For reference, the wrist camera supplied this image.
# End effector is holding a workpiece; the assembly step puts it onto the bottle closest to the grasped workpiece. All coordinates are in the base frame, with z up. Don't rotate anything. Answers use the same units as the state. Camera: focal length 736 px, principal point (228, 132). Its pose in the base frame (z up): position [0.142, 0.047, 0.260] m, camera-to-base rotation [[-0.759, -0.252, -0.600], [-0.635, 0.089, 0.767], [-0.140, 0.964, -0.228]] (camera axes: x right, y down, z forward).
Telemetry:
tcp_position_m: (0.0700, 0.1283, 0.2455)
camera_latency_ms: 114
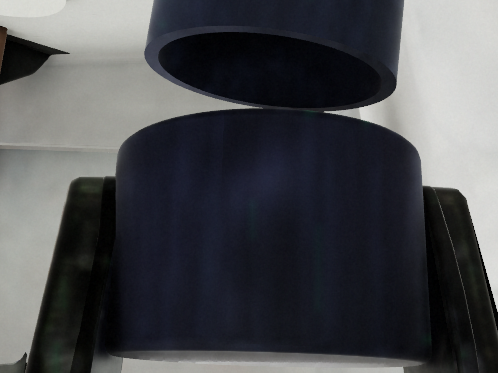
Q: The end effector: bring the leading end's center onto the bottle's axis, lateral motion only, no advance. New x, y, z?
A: (0.0718, 0.1285, 0.2455)
